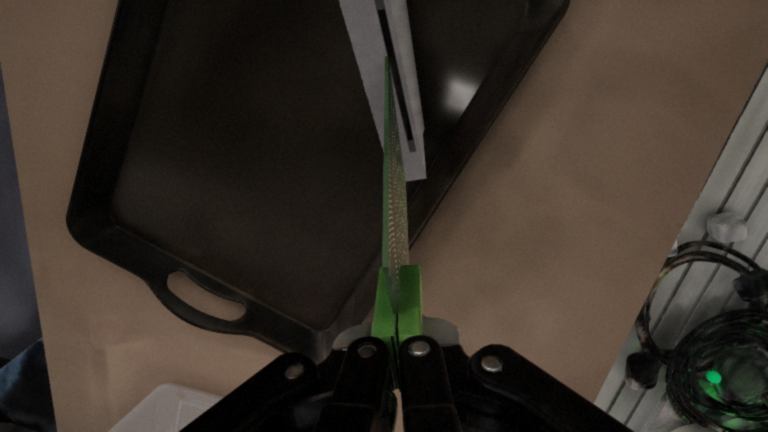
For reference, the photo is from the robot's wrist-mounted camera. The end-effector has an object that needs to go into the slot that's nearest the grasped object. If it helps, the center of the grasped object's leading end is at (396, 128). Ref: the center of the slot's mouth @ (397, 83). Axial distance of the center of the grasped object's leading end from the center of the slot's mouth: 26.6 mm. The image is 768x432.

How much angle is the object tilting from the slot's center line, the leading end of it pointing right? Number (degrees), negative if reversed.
0
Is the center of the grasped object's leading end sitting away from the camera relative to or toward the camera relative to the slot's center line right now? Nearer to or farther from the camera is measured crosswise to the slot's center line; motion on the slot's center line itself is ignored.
away
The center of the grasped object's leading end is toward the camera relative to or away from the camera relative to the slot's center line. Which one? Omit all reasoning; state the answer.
away
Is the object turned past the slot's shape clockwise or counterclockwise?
clockwise
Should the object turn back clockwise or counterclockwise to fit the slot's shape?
counterclockwise
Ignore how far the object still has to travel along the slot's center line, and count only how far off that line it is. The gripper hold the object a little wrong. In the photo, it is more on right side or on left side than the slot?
Left side
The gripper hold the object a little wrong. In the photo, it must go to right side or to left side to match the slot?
Right side
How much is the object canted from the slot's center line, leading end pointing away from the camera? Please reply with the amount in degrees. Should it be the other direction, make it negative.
4
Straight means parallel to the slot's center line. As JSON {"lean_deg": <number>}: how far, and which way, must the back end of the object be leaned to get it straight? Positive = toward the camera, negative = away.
{"lean_deg": -4}
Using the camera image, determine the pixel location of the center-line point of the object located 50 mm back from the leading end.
(398, 193)
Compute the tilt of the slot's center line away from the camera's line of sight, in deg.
33°
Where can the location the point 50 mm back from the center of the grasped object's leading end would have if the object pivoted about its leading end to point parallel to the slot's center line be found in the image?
(398, 198)
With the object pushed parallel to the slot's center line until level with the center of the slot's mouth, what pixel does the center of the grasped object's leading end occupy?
(396, 98)
